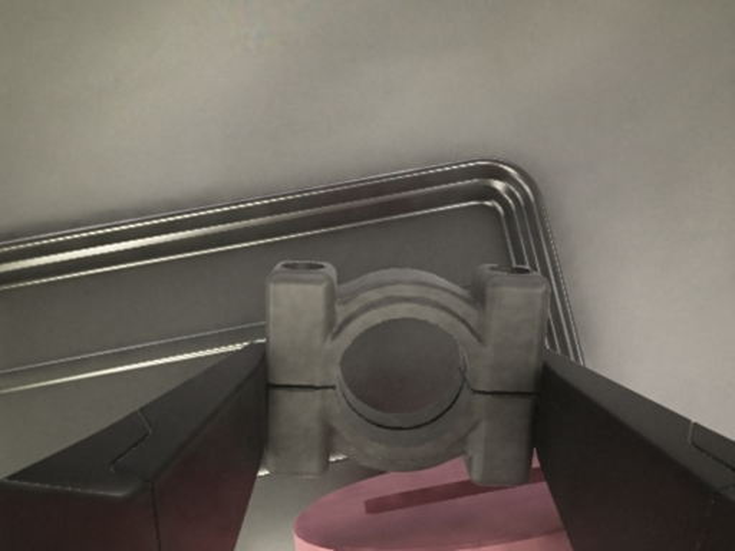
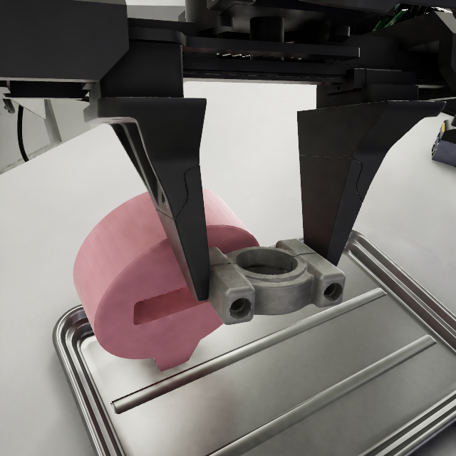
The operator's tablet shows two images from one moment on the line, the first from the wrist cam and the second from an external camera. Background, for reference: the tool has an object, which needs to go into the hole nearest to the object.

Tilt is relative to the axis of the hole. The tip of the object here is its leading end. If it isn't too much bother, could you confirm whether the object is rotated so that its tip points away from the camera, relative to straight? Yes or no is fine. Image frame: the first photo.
Yes

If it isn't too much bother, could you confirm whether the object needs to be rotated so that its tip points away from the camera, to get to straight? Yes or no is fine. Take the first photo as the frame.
No

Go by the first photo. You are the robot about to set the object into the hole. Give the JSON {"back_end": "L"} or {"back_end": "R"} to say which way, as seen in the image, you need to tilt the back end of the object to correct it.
{"back_end": "L"}

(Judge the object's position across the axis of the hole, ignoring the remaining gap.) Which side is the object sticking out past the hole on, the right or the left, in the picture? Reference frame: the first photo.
left

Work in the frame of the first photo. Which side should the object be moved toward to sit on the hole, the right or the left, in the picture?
right

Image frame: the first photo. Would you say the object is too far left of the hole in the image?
Yes

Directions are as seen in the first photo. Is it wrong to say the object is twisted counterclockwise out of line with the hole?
Yes

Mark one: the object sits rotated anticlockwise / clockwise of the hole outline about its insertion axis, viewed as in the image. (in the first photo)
clockwise

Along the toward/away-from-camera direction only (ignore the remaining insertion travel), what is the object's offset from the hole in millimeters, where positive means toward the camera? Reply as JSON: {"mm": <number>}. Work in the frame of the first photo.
{"mm": 34.7}
